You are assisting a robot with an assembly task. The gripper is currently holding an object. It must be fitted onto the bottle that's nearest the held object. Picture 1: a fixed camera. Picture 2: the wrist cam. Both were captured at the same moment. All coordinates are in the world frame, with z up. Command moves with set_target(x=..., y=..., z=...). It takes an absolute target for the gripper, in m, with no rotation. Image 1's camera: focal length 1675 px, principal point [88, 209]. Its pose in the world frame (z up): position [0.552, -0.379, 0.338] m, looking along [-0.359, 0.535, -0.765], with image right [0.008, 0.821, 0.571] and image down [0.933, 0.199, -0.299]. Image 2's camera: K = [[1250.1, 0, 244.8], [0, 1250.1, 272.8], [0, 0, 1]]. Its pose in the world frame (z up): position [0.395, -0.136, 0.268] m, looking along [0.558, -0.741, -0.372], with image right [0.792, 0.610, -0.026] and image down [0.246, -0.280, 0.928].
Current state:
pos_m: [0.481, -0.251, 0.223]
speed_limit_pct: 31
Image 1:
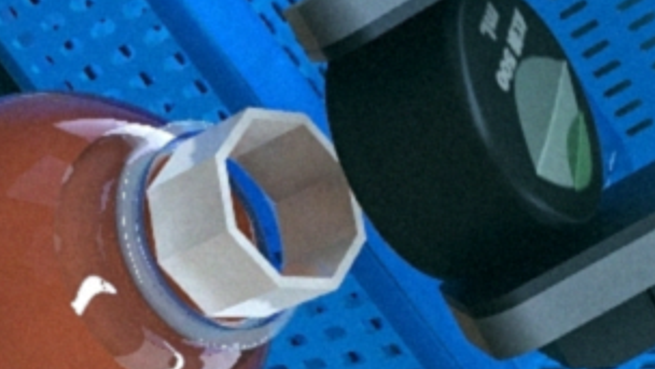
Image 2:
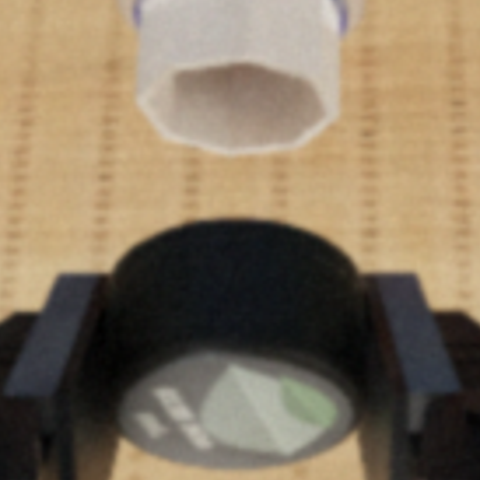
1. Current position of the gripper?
[0.481, -0.251, 0.223]

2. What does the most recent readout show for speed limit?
31%
